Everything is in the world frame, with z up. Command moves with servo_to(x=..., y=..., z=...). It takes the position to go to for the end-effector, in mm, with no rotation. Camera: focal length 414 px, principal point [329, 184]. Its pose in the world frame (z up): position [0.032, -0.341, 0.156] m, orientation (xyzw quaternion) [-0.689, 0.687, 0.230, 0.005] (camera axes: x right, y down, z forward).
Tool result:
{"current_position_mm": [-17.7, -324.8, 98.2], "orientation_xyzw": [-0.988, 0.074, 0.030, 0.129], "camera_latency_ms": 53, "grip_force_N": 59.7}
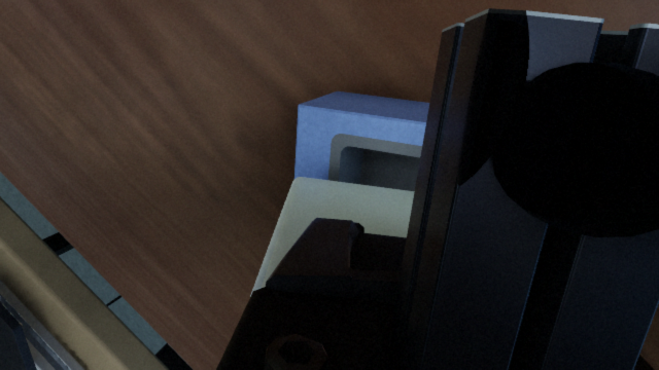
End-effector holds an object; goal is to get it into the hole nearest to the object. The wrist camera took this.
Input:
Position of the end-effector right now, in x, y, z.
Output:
[-17.7, -324.8, 98.2]
